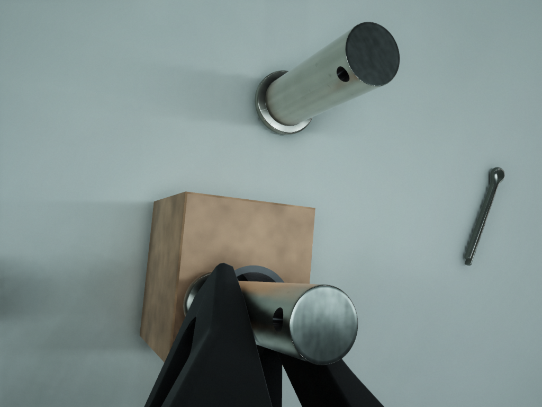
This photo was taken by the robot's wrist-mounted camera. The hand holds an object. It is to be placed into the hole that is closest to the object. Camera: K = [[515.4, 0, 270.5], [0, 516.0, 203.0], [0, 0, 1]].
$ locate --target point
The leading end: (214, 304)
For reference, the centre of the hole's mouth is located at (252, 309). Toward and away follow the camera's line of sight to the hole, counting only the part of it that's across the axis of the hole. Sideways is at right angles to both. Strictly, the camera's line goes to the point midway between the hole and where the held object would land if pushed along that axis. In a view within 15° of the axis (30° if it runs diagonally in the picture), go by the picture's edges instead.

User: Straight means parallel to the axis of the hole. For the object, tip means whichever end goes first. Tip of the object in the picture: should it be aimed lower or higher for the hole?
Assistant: higher
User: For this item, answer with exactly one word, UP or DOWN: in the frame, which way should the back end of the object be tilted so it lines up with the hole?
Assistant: DOWN
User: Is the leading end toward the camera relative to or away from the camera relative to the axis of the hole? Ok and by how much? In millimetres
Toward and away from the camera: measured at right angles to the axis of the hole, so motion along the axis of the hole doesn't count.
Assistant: 11.9 mm toward
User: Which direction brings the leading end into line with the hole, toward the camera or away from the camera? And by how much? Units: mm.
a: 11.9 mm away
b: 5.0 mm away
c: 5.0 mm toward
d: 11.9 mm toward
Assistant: a
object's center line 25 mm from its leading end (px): (246, 309)
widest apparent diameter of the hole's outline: 75 px
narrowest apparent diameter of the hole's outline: 68 px
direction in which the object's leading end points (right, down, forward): [-0.40, 0.12, 0.91]
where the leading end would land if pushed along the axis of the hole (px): (213, 303)
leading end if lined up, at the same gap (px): (254, 309)
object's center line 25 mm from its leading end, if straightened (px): (246, 317)
